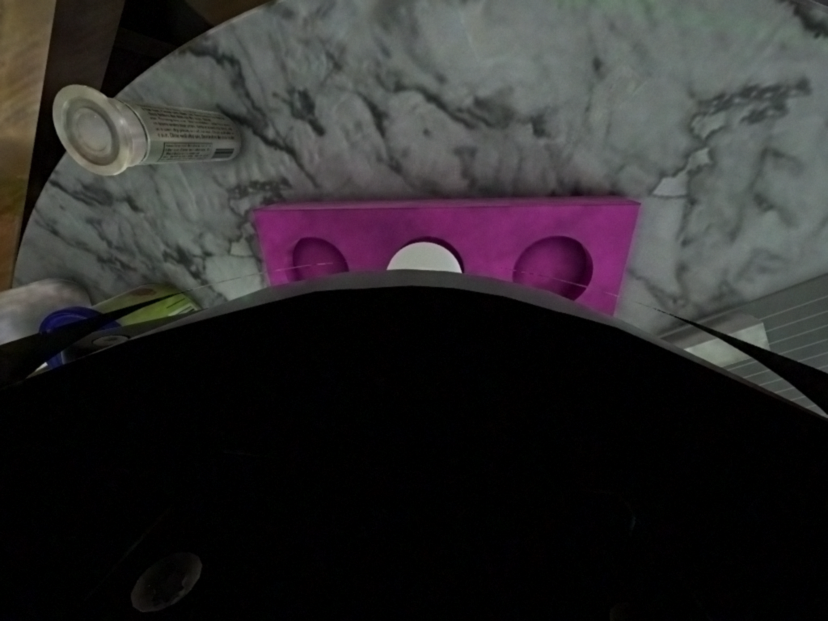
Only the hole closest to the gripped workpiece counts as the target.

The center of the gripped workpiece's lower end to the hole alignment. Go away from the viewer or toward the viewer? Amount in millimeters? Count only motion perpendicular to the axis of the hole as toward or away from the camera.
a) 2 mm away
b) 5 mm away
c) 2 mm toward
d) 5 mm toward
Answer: a

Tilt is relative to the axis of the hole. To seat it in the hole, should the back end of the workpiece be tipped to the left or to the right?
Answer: left

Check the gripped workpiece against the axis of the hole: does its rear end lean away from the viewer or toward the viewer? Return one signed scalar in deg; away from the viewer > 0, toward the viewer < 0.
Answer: -2
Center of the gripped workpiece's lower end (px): (423, 279)
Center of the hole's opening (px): (427, 272)
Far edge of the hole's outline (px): (417, 303)
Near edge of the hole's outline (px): (439, 238)
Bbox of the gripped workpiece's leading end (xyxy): [386, 241, 461, 313]
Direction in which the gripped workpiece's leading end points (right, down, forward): [0.05, -0.44, 0.90]
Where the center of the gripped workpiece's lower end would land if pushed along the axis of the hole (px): (427, 269)
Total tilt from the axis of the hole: 6°
